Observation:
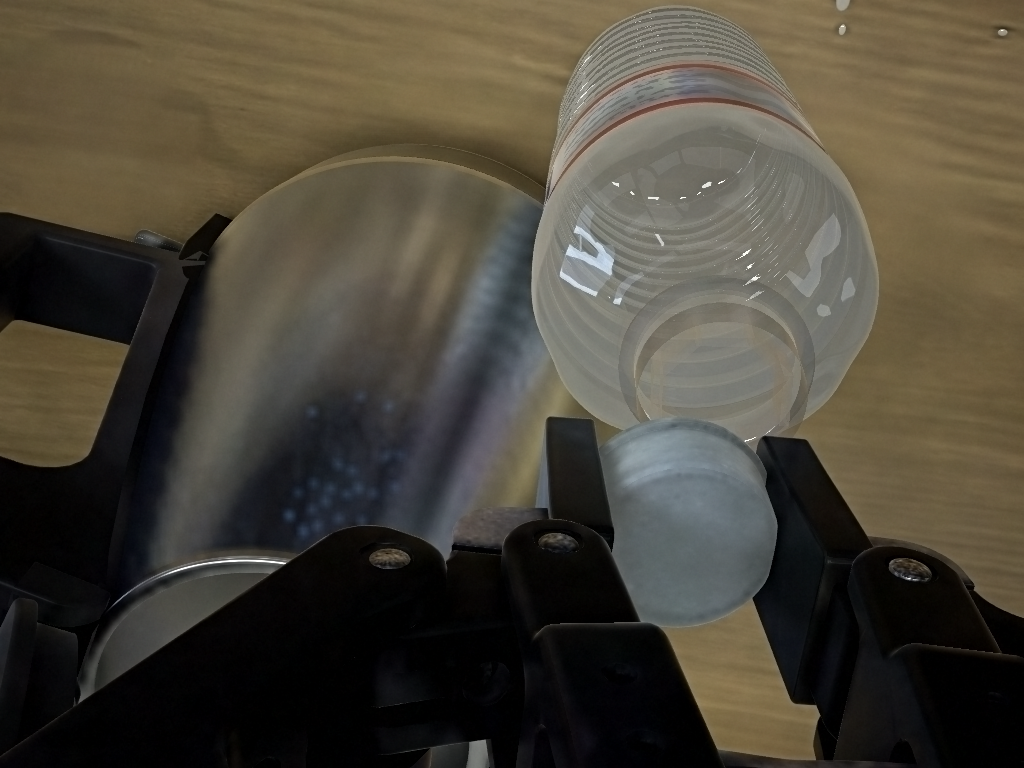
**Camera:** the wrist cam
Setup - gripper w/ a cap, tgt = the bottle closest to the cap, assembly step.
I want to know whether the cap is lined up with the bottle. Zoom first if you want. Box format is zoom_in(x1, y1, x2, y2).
zoom_in(440, 210, 850, 620)
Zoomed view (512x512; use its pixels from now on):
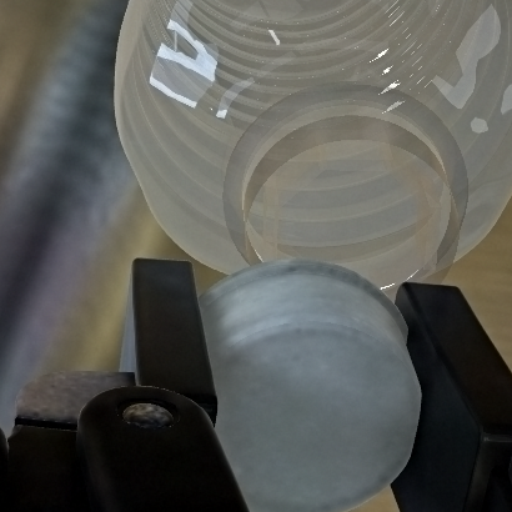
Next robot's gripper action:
Tilt the cap's rear end 5° to the left, pivoting on its leading end. Shift the cap 9 mm to the right and 10 mm toward the viewer. Then push it straight on.
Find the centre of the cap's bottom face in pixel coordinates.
(288, 369)
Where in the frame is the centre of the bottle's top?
(351, 237)
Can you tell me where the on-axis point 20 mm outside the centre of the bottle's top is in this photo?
(367, 323)
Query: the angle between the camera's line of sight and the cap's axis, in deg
32
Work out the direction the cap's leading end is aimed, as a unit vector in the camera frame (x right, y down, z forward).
[-0.01, -0.42, 0.91]
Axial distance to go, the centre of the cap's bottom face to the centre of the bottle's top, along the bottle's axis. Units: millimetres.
11 mm
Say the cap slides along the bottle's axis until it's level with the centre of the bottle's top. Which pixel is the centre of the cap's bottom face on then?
(284, 320)
